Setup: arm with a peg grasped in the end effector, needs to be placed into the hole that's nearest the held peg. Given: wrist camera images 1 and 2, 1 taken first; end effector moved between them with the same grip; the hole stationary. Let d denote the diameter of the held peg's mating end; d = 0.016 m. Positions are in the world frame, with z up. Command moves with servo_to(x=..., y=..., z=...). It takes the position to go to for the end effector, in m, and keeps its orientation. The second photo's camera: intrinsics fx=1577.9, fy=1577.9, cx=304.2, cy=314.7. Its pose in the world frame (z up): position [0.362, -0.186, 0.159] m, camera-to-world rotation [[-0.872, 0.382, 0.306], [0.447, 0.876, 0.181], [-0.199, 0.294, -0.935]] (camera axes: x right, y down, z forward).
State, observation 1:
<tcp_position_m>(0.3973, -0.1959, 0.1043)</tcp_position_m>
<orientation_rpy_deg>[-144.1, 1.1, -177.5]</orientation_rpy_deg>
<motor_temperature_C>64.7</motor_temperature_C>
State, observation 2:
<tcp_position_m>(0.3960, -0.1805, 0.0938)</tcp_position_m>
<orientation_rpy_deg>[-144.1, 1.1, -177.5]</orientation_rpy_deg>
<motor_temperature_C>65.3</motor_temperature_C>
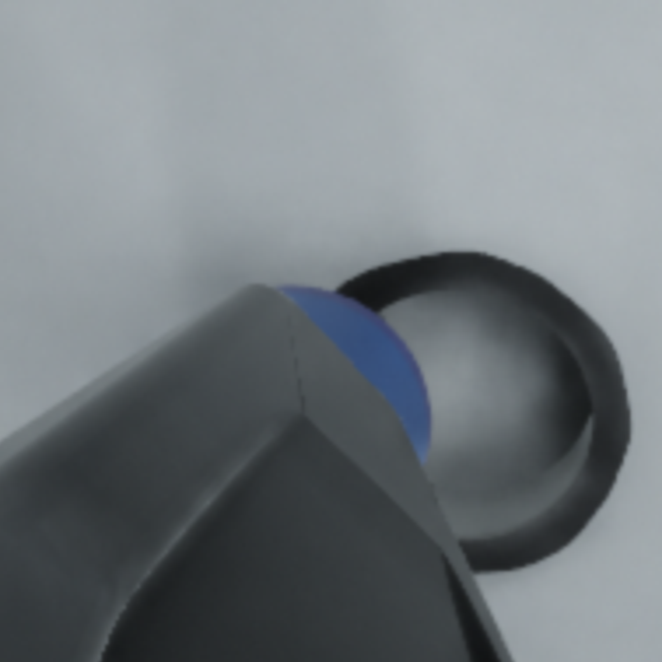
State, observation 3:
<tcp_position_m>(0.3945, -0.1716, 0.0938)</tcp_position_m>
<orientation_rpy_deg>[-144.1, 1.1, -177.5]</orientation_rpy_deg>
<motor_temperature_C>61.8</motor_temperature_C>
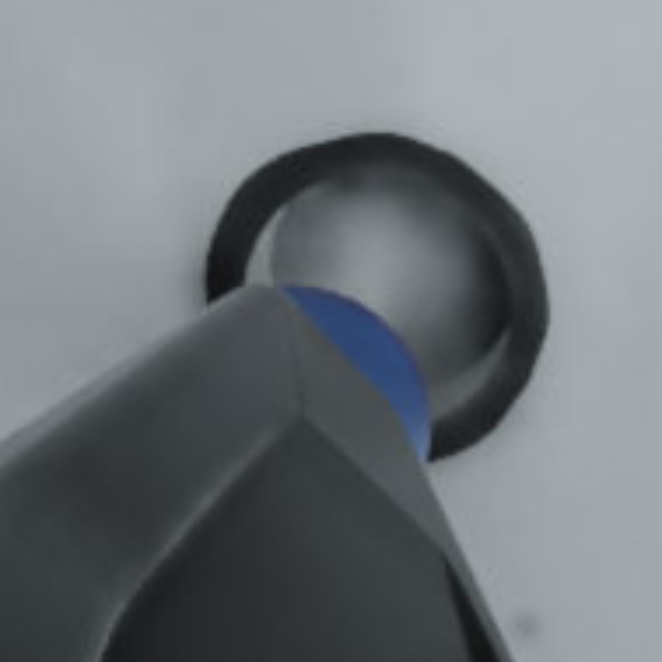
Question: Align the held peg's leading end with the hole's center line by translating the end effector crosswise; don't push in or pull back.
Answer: servo_to(x=0.3896, y=-0.1743, z=0.0938)
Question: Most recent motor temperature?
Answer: 61.8 C
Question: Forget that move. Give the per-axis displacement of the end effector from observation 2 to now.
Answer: (-0.0015, 0.0089, 0.0000)
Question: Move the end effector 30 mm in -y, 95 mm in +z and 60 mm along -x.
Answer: servo_to(x=0.3345, y=-0.2016, z=0.1888)
